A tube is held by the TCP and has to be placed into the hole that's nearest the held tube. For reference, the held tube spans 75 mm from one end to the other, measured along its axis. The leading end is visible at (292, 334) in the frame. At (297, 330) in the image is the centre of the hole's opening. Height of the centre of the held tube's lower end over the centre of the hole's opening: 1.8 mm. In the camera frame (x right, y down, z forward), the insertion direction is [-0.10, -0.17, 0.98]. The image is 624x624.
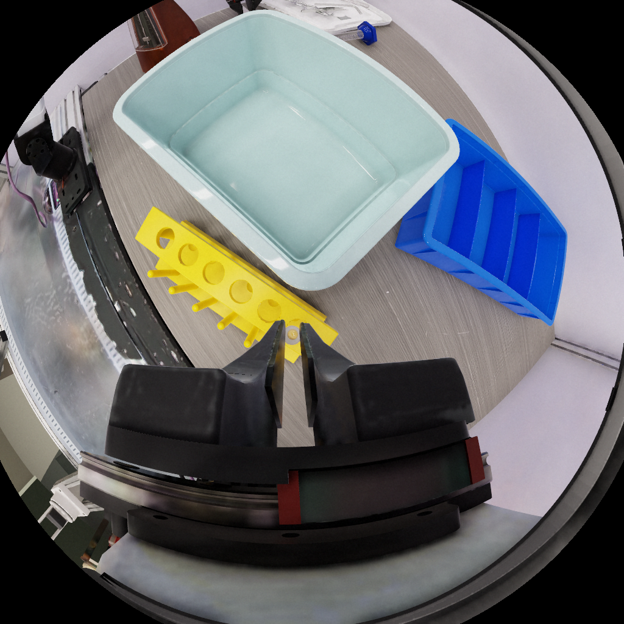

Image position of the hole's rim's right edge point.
(309, 329)
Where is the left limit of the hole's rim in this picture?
(286, 330)
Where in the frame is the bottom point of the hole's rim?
(298, 341)
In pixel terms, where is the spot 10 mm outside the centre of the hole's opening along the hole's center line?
(298, 332)
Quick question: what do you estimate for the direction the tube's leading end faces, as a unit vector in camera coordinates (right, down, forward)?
[-0.07, 0.09, 0.99]
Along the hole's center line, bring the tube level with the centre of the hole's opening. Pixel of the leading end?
(292, 333)
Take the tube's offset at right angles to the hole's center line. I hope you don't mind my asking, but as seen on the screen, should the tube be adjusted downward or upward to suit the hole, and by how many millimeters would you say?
Upward, 3 mm
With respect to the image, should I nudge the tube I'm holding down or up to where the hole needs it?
up
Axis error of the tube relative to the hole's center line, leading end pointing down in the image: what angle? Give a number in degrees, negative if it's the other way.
15
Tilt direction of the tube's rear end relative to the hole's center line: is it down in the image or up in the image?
Up
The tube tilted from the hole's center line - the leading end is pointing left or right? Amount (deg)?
Right, 1 degree
